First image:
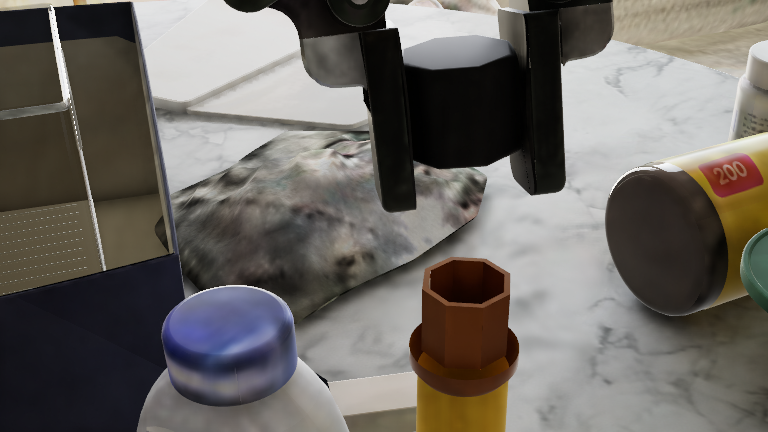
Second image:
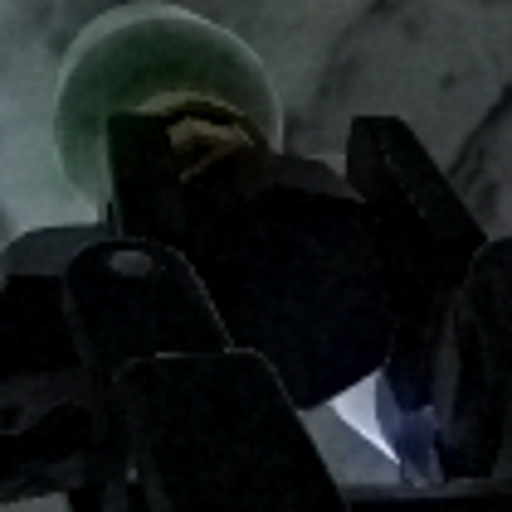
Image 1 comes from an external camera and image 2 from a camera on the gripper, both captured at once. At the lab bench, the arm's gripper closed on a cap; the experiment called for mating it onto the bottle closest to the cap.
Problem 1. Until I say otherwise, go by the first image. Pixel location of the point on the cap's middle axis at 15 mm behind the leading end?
(457, 81)
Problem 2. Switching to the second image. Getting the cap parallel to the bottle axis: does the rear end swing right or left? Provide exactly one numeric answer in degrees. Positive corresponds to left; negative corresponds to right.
+4
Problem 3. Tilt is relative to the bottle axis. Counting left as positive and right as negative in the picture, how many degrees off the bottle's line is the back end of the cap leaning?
-4°
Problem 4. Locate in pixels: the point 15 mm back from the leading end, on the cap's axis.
(281, 288)
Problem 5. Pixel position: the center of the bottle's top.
(207, 205)
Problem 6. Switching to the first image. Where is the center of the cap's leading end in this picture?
(462, 147)
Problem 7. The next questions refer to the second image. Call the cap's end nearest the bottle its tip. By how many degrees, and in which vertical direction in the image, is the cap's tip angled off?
5° up
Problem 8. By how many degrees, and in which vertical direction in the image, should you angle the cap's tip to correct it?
5° down
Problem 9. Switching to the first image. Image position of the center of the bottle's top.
(466, 281)
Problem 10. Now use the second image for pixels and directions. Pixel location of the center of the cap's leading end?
(255, 248)
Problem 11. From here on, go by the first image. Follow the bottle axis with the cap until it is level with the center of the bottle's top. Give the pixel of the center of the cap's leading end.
(457, 285)
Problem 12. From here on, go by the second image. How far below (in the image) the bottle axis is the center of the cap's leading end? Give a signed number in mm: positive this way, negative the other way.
-1.5
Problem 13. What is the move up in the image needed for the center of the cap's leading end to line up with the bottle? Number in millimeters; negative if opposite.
-1.5
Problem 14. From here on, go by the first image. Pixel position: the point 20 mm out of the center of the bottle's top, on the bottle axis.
(469, 208)
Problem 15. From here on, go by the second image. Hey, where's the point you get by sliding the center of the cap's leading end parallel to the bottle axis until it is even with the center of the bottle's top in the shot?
(224, 196)
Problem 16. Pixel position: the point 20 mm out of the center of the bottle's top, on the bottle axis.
(220, 233)
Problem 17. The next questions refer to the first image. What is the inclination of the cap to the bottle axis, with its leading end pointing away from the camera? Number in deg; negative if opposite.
-4
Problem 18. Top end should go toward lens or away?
toward
